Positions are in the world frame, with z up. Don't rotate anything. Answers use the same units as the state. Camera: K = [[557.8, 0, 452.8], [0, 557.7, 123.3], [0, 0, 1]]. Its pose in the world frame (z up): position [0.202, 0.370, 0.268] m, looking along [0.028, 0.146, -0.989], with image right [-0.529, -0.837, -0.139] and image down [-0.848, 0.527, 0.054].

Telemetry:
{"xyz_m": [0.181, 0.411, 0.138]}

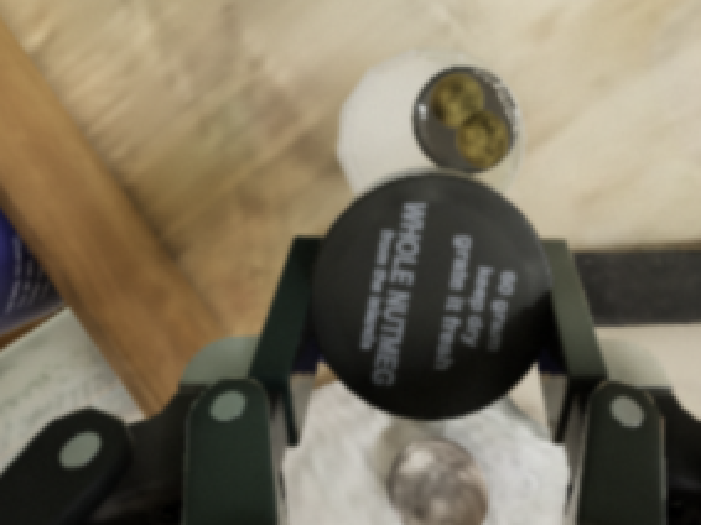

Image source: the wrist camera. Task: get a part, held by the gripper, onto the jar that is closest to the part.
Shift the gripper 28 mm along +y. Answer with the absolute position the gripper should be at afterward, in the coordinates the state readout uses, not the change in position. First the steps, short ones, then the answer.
Now at [0.181, 0.411, 0.138]
Move by [0.000, 0.028, 0.000]
x: 0.181 + 0.000 = 0.181
y: 0.411 + 0.028 = 0.439
z: 0.138 + 0.000 = 0.138
Answer: [0.181, 0.439, 0.138]

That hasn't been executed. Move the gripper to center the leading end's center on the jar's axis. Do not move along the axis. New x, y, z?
[0.208, 0.397, 0.138]
